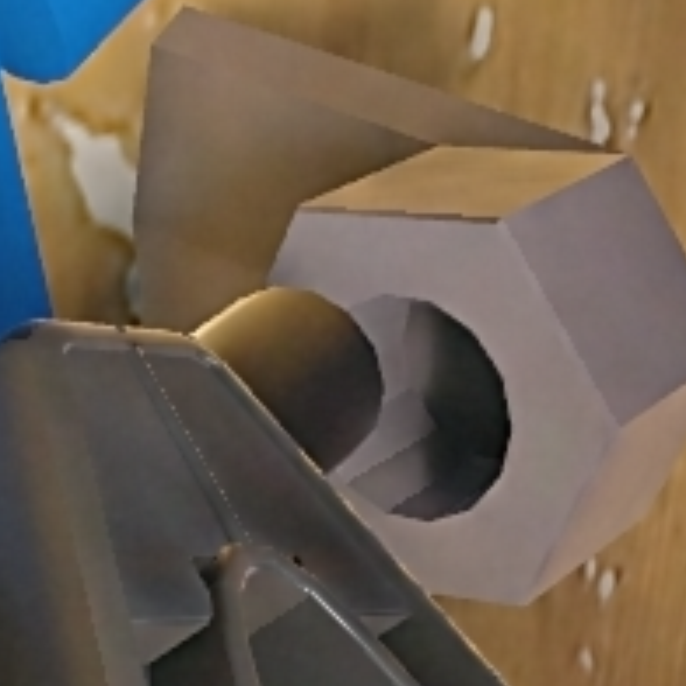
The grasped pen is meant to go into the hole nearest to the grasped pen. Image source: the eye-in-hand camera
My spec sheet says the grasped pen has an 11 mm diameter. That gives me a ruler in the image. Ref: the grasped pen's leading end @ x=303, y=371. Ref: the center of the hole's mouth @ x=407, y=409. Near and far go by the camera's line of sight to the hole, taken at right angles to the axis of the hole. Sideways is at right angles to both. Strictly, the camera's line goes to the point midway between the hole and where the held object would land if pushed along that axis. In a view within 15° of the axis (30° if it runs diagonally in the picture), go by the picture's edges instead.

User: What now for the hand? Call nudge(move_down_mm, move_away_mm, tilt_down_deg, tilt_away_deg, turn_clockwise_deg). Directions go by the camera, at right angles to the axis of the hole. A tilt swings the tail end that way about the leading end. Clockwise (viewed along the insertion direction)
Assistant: nudge(5.0, 3.6, -6, 6, 0)
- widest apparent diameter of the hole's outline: 235 px
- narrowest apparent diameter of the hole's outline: 190 px
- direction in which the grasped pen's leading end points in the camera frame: [0.38, -0.37, 0.85]
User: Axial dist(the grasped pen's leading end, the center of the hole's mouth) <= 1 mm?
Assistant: no
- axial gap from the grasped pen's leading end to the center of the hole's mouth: 12 mm
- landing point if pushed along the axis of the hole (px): x=410, y=316
